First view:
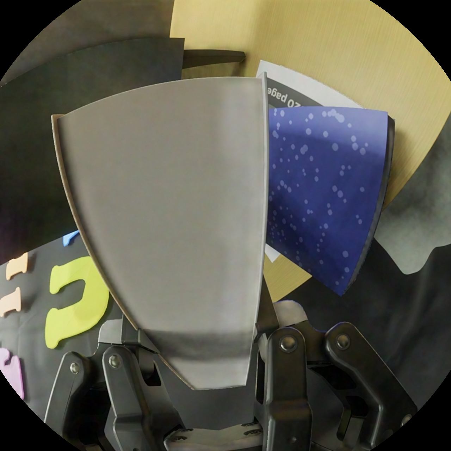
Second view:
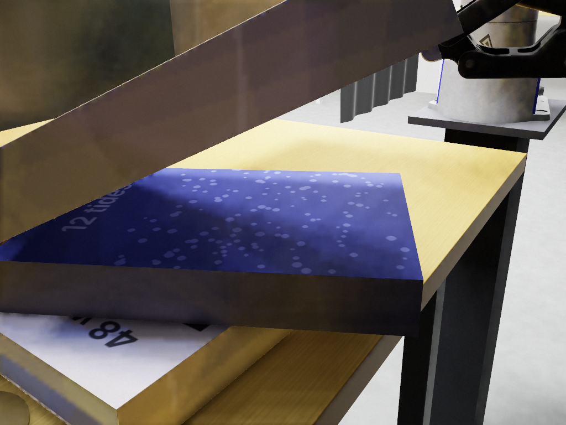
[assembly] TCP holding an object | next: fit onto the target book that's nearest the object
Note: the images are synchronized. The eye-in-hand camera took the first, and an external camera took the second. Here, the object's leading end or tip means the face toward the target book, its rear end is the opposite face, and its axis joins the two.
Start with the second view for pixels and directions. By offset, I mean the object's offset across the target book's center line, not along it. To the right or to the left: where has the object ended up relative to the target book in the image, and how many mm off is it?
To the right, 2.4 mm

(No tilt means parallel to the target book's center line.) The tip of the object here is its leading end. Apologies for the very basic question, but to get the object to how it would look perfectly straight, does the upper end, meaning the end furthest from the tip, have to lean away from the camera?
No

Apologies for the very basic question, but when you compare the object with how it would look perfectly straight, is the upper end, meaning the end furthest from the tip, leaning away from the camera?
Yes

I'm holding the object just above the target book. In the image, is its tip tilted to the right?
Yes

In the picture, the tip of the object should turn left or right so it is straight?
left

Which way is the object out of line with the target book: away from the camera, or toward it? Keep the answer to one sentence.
It is out of line toward the camera.
